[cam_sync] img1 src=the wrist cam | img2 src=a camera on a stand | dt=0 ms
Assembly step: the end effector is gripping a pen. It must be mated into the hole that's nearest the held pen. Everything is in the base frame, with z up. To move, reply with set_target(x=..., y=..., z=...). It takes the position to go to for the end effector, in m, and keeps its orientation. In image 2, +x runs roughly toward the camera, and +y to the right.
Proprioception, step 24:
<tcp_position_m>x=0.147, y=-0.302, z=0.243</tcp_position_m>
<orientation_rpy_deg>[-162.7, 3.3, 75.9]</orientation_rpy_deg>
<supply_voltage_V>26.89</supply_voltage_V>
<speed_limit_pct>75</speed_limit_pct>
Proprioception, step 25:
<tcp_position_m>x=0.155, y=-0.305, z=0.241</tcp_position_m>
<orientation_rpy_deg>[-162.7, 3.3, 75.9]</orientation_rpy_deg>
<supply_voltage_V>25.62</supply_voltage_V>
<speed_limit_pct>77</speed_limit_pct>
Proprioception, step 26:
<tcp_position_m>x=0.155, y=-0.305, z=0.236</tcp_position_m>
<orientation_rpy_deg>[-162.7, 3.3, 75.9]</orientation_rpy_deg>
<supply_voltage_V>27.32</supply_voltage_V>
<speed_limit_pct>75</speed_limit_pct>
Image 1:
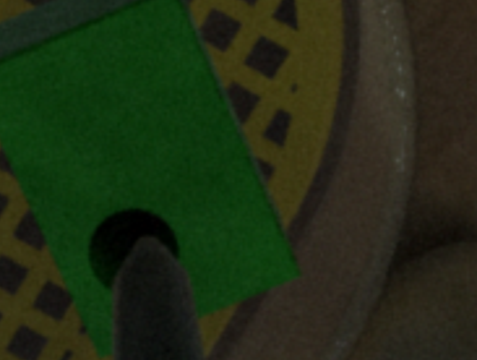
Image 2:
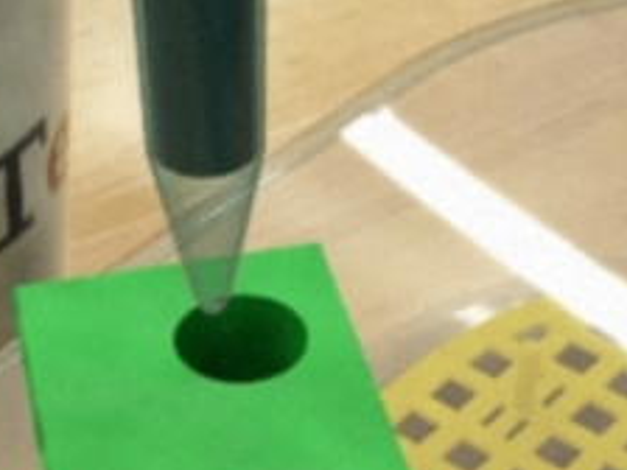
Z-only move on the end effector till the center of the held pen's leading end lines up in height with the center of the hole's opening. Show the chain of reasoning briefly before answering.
Now at x=0.155, y=-0.305, z=0.236
Move by x=0.000, y=0.000, z=-0.006
x: 0.155 + 0.000 = 0.155
y: -0.305 + 0.000 = -0.305
z: 0.236 - 0.006 = 0.230
So: set_target(x=0.155, y=-0.305, z=0.230)
